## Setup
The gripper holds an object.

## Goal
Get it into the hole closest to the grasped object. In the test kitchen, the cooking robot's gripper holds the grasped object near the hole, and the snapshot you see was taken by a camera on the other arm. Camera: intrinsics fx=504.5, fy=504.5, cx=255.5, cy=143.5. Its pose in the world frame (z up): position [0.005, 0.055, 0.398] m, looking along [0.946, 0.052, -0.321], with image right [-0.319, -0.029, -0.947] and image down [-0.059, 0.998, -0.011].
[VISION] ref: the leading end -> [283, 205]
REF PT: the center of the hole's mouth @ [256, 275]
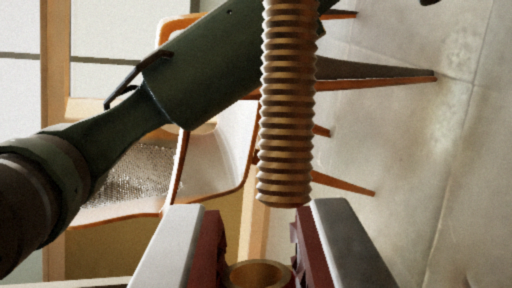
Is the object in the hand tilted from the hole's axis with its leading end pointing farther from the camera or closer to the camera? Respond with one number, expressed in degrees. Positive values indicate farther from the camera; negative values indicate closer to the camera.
-12
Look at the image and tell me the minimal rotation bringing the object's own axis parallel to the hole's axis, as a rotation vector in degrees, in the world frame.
[-8, 0, -9]
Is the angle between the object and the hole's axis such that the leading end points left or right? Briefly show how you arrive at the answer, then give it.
Leading end at [283, 205]
10 mm back along its center line: [286, 116]
If it were straight, that would be at [280, 118]
The difference has a component of 7.0 px right
At about 9.14 px/mm, that's 7.0 / 9.14 = 0.8 mm
Its rear end leans asin(0.8 / 10) = 5° that way, so its leading end points left
Answer: left
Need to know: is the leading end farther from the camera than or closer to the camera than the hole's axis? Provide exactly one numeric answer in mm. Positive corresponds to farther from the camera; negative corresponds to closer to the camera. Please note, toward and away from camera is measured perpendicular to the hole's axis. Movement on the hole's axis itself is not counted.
-3.6
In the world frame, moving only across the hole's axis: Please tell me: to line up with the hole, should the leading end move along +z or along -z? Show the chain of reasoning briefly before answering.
Move right ≈ -3.5 mm, along [-0.33, -0.07, -0.94]
Move farther from the camera ≈ 3.6 mm, along [0.93, -0.19, -0.32]
z: -3.5 × -0.94 + 3.6 × -0.32 = 2.1 mm
Answer: +z
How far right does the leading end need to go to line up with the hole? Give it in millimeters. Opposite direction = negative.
-3.5
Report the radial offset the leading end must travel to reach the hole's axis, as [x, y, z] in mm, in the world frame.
[4.5, -0.4, 2.2]
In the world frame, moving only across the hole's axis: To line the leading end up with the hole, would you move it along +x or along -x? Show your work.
Move right ≈ -3.5 mm, along [-0.33, -0.07, -0.94]
Move farther from the camera ≈ 3.6 mm, along [0.93, -0.19, -0.32]
x: -3.5 × -0.33 + 3.6 × 0.93 = 4.5 mm
Answer: +x
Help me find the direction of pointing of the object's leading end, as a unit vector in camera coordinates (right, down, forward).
[-0.04, 1.00, 0.04]
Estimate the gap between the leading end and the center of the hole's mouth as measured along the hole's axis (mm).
10.4
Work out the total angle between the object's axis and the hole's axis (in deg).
12
